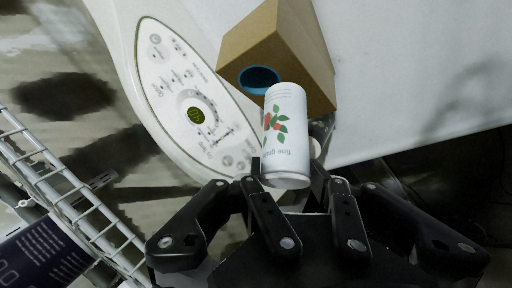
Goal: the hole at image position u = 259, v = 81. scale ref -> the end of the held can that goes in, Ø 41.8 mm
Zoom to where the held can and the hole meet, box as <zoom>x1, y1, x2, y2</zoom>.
<zoom>150, 10, 390, 250</zoom>
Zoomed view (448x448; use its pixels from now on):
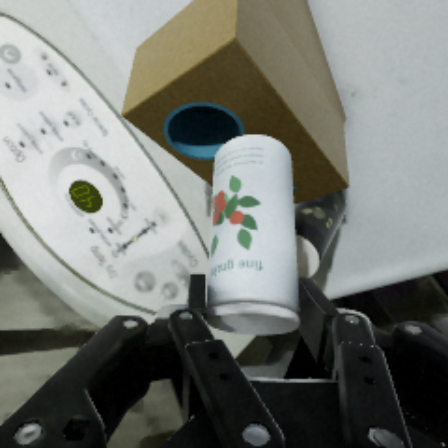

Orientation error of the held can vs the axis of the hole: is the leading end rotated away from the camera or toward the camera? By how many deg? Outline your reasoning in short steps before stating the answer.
If it were straight, the held can would be seen about 51° from end-on
It's seen about 51° from end-on
Its back end leans 51 - 51 = 0°
=> 0 degrees

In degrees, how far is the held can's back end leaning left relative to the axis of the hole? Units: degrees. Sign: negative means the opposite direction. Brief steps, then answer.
Leading end at (252, 159)
50 mm back along its center line: (250, 241)
If it were straight, that would be at (249, 241)
The difference has a component of 0.9 px right
At about 2.05 px/mm, that's 0.9 / 2.05 = 0.4 mm
Its back end leans asin(0.4 / 50) = 0° that way
=> 0

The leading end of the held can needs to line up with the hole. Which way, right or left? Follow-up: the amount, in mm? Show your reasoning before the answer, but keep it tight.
Leading end at (252, 159), hole at (203, 134)
Gap along the axis ≈ 23.3 mm
Pushed straight in, it lands at (253, 126)
Its miss has a component of 48.8 px right
Scale that way ≈ 1.71 px/mm
Offset = 48.8 / 1.71 = 28.5 mm
=> left, 28.5 mm

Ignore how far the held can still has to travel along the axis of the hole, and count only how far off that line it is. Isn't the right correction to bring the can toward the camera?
No

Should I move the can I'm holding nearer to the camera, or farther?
I should move it farther.
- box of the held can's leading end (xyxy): [215, 133, 290, 181]
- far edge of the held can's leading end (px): (248, 181)
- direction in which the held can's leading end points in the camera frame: [0.08, -0.91, 0.41]
